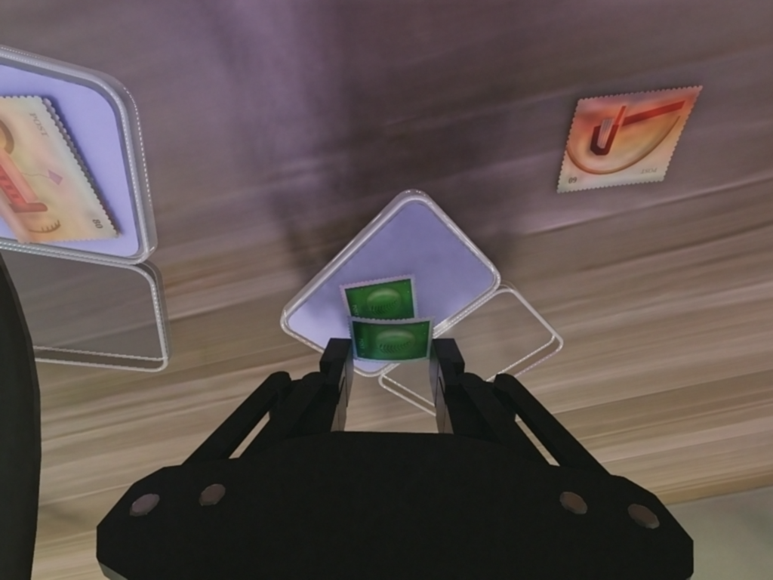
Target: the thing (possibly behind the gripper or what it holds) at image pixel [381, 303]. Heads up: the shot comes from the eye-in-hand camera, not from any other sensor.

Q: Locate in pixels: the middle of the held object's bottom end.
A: (391, 338)
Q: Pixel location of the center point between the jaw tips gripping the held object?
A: (391, 355)
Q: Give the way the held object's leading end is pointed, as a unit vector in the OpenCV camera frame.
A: [0.01, -0.68, 0.74]
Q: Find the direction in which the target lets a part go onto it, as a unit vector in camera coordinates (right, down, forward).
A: [-0.09, -0.59, 0.80]
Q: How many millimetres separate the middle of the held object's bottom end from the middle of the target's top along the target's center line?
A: 20 mm
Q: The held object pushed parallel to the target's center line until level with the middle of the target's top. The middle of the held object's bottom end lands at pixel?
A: (386, 303)
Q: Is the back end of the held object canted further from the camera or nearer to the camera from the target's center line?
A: Further
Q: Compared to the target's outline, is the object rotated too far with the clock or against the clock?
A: with
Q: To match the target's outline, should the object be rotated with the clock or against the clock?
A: against
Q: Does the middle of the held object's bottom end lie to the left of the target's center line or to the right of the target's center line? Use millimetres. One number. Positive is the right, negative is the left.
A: 2
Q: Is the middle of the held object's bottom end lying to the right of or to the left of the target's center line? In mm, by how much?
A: Right, 2 mm
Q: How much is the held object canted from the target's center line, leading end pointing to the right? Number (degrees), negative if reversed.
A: 6
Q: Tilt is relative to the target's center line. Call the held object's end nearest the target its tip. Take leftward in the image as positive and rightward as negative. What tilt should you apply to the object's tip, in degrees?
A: 6°
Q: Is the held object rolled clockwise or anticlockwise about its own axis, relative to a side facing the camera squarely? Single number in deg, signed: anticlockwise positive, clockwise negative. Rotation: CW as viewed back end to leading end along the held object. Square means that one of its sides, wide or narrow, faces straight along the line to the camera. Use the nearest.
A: 1
